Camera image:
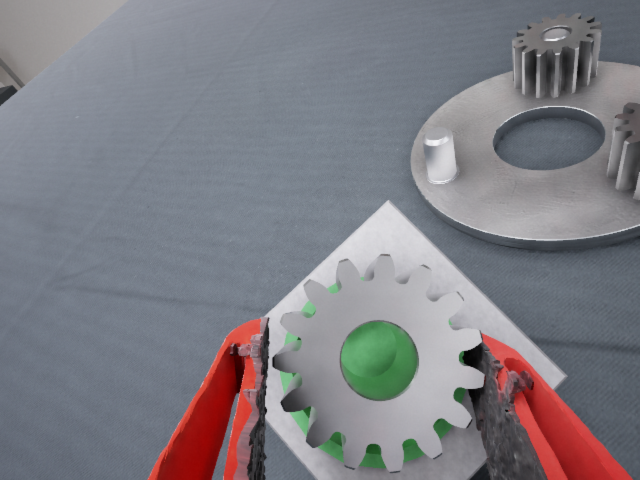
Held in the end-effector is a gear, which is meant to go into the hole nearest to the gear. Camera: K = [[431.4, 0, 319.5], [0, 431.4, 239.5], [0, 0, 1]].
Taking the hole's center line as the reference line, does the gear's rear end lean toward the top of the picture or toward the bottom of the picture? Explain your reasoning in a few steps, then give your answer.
Leading end at (367, 347)
20 mm back along its center line: (376, 356)
If it were straight, that would be at (373, 353)
The difference has a component of 2.8 px toward the bottom of the picture
At about 4.89 px/mm, that's 2.8 / 4.89 = 0.6 mm
Its rear end leans asin(0.6 / 20) = 2° that way, so its leading end points toward the top of the picture
So: Down

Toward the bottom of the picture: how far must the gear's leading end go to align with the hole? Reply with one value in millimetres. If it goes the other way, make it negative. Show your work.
Leading end at (367, 347), hole at (372, 368)
Gap along the axis ≈ 8.4 mm
Pushed straight in, it lands at (365, 344)
Its miss has a component of 23.5 px toward the top of the picture
Scale that way ≈ 3.76 px/mm
Offset = 23.5 / 3.76 = 6.2 mm
So: 6.2

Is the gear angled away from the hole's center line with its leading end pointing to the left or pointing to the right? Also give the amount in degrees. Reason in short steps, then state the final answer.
Leading end at (367, 347)
20 mm back along its center line: (376, 356)
If it were straight, that would be at (373, 353)
The difference has a component of 2.2 px to the right
At about 4.76 px/mm, that's 2.2 / 4.76 = 0.5 mm
Its rear end leans asin(0.5 / 20) = 1° that way, so its leading end points to the left
So: Left, 1 deg
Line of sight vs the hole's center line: 8 deg
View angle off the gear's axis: 8 deg
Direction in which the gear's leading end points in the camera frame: [0.02, 0.15, 0.99]
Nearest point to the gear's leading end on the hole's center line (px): (375, 372)
